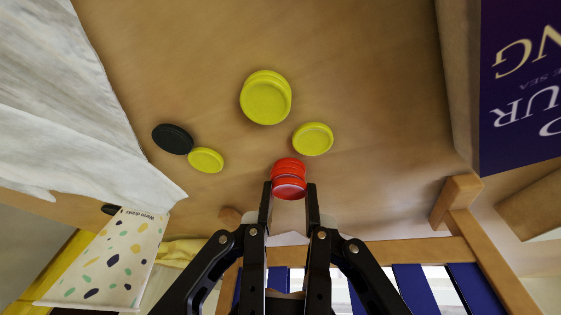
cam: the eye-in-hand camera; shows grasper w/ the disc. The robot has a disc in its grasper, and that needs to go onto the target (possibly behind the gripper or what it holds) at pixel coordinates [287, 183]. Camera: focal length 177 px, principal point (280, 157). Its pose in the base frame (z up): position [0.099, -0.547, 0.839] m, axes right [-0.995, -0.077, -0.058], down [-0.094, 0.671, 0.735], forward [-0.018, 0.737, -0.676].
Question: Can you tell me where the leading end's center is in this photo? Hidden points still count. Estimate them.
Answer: (289, 186)

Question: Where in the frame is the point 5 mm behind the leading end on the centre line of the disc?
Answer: (289, 192)

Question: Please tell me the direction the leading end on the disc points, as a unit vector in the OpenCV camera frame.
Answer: [0.07, -0.78, 0.62]

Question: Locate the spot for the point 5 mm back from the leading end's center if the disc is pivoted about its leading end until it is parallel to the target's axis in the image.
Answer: (289, 191)

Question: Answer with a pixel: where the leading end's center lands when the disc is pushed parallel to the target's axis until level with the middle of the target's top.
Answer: (289, 180)

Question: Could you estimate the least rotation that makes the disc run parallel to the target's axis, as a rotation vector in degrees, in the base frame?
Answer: [4, 0, 0]

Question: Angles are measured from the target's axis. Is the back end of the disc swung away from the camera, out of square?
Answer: Yes

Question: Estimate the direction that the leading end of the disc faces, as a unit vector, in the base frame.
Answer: [0.00, -0.07, -1.00]

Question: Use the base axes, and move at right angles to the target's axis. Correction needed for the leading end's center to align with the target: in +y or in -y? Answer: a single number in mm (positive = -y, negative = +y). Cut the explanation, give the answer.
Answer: -5.2

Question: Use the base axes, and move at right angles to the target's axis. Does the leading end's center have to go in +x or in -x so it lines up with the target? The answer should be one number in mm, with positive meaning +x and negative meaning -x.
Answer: +1.2

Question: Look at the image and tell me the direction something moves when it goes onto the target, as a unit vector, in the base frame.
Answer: [0.00, 0.00, -1.00]

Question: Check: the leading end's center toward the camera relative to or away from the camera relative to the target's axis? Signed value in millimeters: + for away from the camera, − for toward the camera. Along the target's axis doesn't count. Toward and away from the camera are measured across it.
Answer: -5.1

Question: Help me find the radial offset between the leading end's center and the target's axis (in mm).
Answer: 5.3
